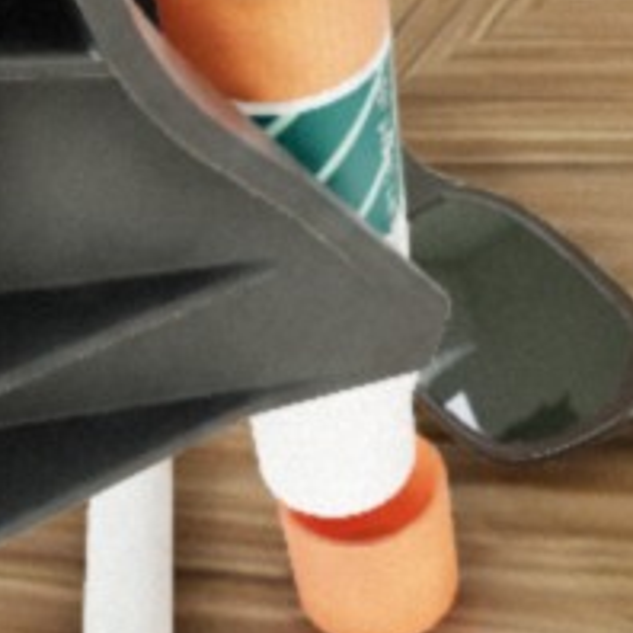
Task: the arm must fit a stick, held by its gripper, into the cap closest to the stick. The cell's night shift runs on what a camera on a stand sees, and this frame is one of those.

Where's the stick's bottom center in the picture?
[337, 452]
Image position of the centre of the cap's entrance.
[360, 482]
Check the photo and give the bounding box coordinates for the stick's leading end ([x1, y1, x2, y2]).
[260, 391, 415, 516]
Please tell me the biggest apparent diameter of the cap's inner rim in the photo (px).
154
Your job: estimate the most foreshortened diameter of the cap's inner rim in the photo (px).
111
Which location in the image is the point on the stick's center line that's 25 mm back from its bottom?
[321, 343]
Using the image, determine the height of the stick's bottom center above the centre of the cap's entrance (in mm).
10.7
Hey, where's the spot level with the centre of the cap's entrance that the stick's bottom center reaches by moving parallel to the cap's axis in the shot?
[346, 500]
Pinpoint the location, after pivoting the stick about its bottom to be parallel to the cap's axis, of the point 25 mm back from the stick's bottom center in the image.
[314, 329]
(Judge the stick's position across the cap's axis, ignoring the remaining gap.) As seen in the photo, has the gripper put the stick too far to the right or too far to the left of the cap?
It has put it too far to the left.
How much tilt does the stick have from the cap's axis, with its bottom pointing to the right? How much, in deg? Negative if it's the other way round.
-2
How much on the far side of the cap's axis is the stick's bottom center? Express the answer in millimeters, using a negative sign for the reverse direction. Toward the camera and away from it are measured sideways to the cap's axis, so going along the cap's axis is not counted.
-3.1
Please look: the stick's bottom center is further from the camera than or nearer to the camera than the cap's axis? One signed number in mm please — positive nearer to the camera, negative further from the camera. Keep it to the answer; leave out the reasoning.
+3.1
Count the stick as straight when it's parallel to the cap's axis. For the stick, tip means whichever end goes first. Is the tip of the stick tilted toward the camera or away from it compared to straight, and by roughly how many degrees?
Away from the camera, 7°
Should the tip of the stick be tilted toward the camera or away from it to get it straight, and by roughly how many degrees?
Toward the camera, 7°
